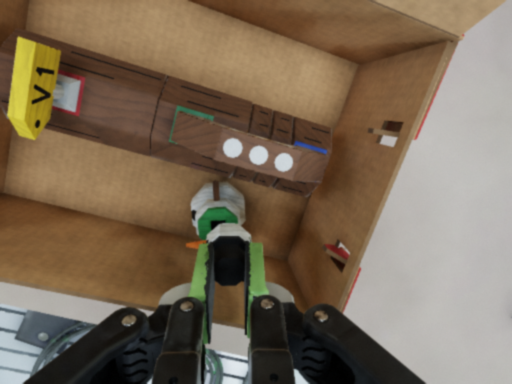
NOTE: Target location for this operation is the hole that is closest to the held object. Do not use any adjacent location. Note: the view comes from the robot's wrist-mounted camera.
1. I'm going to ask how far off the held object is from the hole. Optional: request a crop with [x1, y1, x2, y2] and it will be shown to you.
[170, 180, 270, 280]
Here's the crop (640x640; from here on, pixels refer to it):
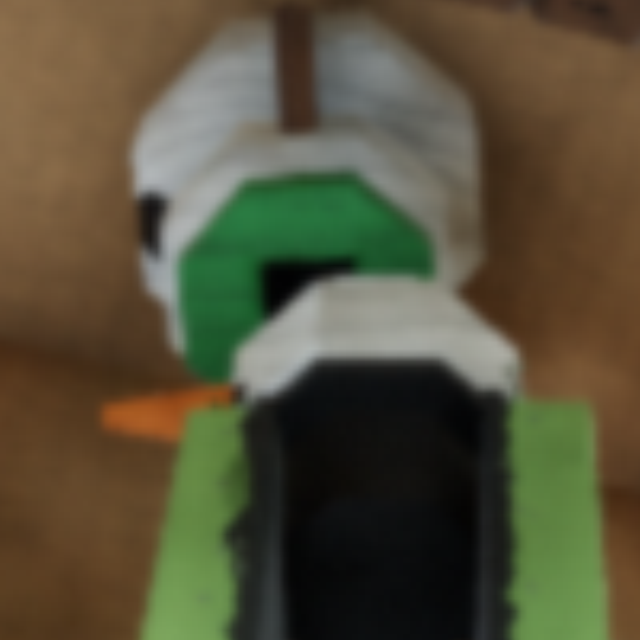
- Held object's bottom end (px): (374, 298)
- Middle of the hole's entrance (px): (309, 307)
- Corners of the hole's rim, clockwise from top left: (251, 262), (358, 254), (365, 352), (260, 361)
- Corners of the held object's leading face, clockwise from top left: (339, 267), (411, 268), (409, 329), (338, 329)
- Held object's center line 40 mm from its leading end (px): (377, 566)
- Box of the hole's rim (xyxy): [251, 254, 365, 361]
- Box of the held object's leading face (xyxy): [338, 267, 411, 329]
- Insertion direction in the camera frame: [-0.11, -0.26, 0.96]
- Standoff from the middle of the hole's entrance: 6.5 mm
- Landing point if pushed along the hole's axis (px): (373, 274)
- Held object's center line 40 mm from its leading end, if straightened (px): (388, 491)
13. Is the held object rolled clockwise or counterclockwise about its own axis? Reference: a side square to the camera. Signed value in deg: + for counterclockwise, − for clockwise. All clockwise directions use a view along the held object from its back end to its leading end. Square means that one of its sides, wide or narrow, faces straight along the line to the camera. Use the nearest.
-1
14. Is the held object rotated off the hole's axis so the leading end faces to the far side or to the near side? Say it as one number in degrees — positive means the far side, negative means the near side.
-9
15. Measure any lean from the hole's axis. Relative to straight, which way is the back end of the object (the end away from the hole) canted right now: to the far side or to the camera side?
Far side
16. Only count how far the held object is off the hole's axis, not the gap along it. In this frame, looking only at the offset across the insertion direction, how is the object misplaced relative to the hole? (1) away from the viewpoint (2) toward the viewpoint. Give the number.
2
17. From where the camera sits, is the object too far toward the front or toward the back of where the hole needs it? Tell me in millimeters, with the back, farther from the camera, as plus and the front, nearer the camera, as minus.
-3.2 mm
